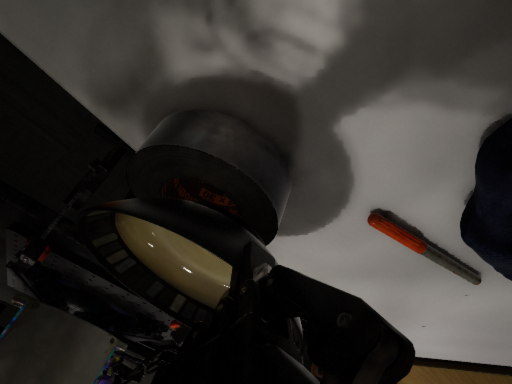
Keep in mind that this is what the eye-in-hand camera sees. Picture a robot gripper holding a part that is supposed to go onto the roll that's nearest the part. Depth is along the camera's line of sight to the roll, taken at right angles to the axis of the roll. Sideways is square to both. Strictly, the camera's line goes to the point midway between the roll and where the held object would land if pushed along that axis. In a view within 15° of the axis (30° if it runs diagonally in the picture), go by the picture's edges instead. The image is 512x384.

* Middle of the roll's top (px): (200, 207)
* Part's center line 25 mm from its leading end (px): (207, 259)
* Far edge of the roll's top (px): (187, 239)
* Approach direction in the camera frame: [0.30, -0.73, 0.61]
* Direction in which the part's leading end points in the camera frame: [0.40, -0.68, 0.61]
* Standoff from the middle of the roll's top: 11.9 mm
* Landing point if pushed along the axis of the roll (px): (225, 226)
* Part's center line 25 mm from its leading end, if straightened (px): (210, 260)
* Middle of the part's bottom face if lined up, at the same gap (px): (195, 217)
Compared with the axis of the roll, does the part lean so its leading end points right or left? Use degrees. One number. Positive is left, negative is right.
-7
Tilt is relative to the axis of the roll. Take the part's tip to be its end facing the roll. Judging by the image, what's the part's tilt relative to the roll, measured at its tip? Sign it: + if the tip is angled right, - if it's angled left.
7°
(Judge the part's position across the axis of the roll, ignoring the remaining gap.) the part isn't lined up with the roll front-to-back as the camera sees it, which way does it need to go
forward, toward the camera
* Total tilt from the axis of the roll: 7°
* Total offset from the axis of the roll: 31.2 mm
